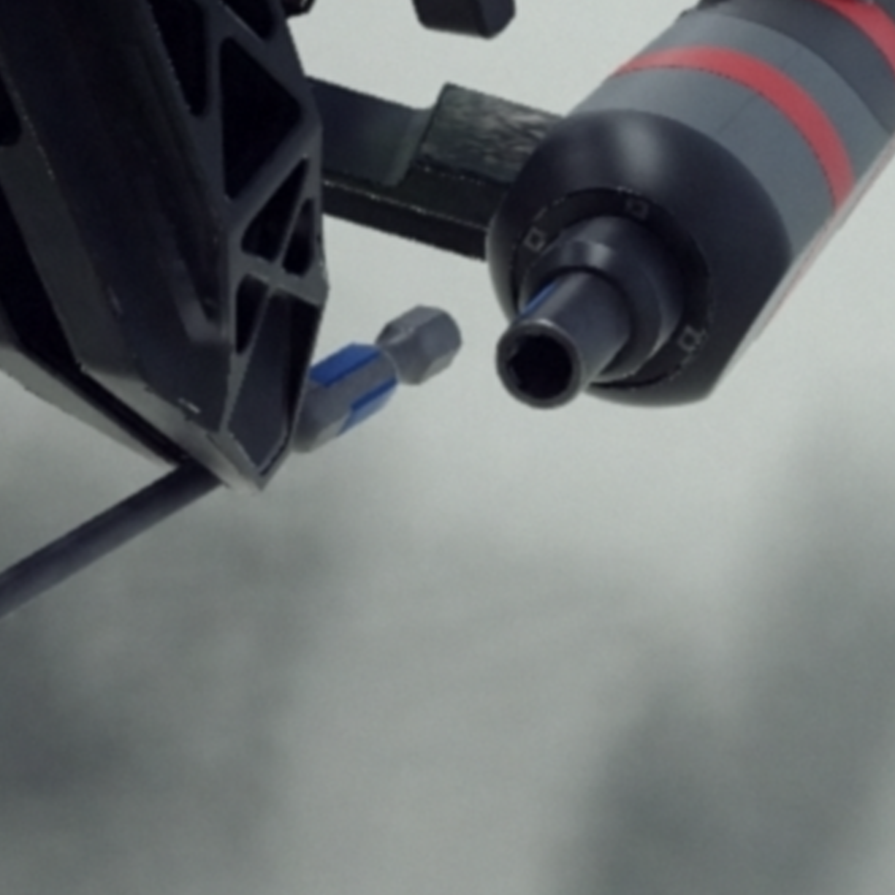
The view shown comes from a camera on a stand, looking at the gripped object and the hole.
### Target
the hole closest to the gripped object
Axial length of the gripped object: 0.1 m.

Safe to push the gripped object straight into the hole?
No. Swing the gripped object's back end 13° to the right, pivoting on its leading end. Move the gripped object 8.1 mm to the right and 5.7 mm toward the bottom of the picture. Then push it straight in.
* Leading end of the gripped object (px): (439, 332)
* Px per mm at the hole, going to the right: 9.1
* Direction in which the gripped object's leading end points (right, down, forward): [0.48, -0.36, 0.80]
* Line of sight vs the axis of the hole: 29°
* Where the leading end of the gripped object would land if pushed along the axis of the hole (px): (465, 307)
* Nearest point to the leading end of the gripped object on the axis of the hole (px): (515, 391)
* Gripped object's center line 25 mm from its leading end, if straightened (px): (345, 421)
